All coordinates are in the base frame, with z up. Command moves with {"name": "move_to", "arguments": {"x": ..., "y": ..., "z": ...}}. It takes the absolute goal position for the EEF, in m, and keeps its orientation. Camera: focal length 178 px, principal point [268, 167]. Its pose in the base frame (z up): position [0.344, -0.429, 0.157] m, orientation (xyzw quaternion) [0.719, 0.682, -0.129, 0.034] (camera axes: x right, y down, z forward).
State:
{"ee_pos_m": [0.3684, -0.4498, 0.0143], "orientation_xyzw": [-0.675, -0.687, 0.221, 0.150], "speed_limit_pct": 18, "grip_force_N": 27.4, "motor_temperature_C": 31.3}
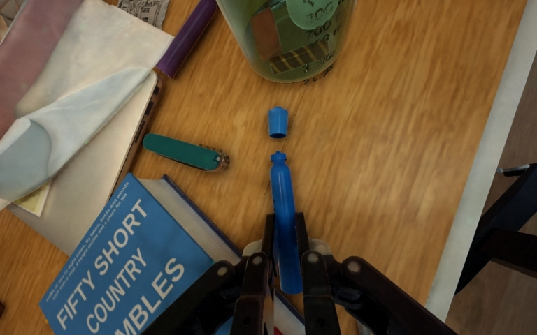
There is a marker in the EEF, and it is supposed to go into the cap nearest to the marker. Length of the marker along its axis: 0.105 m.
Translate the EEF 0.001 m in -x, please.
{"name": "move_to", "arguments": {"x": 0.3674, "y": -0.4498, "z": 0.0143}}
